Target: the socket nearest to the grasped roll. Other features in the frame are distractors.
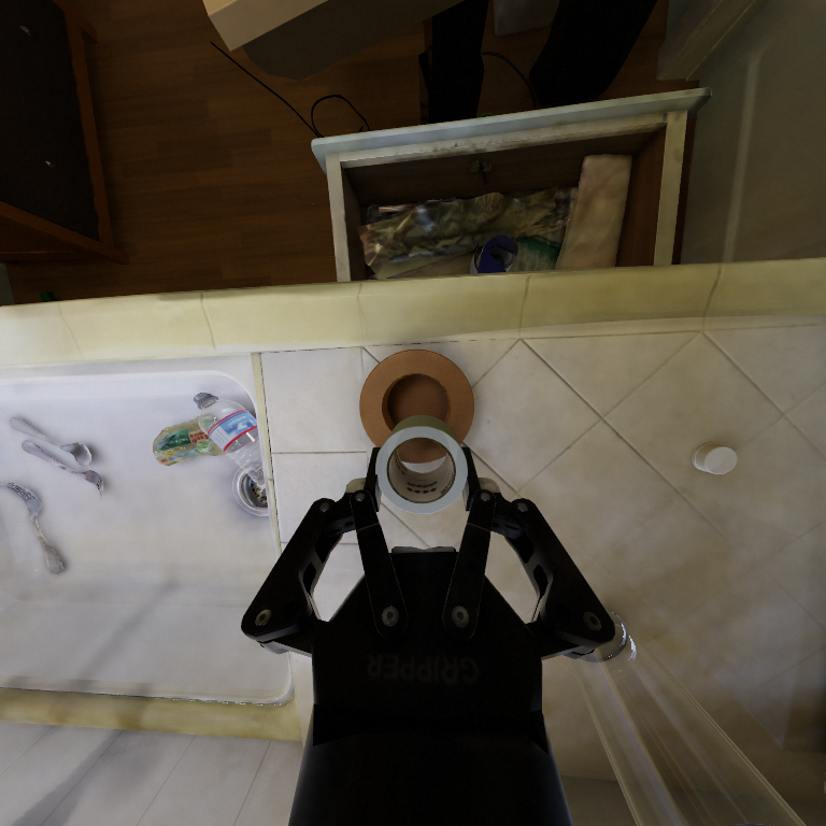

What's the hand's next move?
Shift the grasped roll 5.7 mm left and 31.9 mm up in the image. Then push it straight in.
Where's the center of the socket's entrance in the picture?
(416, 408)
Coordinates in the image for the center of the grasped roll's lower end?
(422, 449)
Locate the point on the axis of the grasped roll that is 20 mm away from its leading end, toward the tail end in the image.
(421, 457)
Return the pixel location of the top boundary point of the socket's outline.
(416, 373)
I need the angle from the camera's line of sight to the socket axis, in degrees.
7.7
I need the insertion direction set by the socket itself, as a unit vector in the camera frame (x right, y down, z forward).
[0.07, -0.14, 0.99]
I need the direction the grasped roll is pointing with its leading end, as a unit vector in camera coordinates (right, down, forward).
[0.05, -0.13, 0.99]
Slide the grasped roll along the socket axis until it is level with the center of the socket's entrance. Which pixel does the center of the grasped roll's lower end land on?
(422, 445)
